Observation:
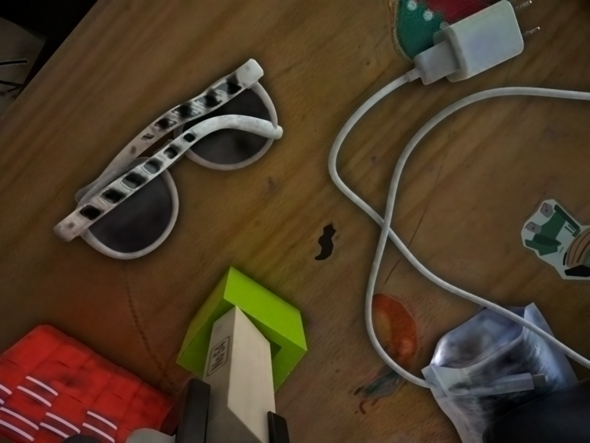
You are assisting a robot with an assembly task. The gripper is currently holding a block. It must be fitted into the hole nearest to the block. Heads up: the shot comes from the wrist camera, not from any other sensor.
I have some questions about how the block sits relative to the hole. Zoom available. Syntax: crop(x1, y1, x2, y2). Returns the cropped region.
crop(80, 203, 320, 443)
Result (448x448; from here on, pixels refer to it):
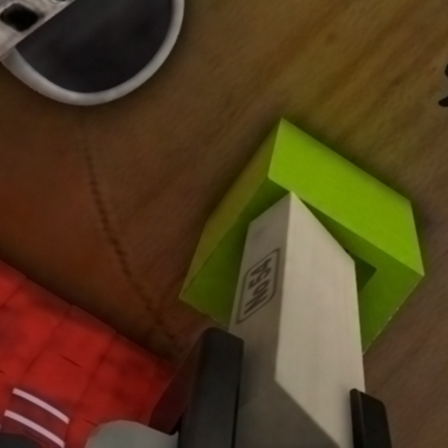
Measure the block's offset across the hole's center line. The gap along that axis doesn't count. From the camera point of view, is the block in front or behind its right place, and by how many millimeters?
In front, 6.1 mm
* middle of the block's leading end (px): (302, 242)
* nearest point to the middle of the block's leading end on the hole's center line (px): (316, 266)
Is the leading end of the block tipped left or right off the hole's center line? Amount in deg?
left, 1°
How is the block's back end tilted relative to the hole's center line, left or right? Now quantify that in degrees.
right, 1°
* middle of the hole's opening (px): (316, 265)
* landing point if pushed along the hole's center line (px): (302, 241)
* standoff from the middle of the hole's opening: 0.5 mm
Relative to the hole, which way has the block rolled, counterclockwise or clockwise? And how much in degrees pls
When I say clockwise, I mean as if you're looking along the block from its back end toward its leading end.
clockwise, 17°
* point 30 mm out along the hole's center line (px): (312, 333)
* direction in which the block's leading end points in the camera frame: [-0.09, -0.21, 0.97]
